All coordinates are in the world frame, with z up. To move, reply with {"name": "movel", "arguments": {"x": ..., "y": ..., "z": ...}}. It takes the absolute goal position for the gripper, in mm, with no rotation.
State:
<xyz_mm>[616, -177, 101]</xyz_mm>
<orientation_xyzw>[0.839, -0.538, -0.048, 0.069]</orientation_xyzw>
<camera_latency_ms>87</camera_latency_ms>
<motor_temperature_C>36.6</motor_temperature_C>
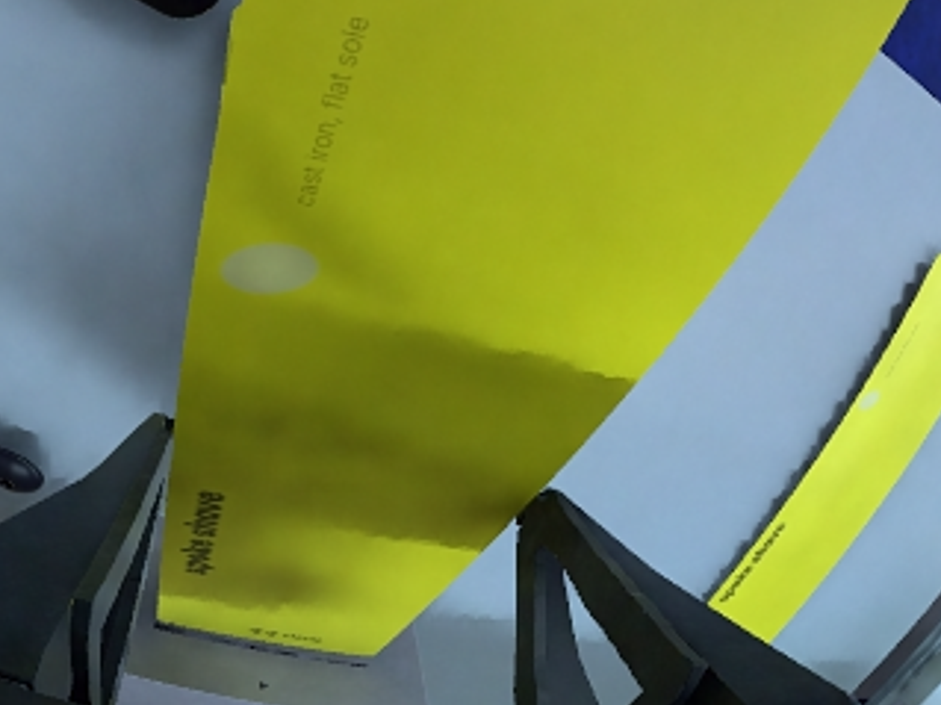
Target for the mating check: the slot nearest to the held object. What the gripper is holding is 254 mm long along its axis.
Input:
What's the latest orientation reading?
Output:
[0.839, -0.538, -0.048, 0.069]

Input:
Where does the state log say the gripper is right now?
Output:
[616, -177, 101]
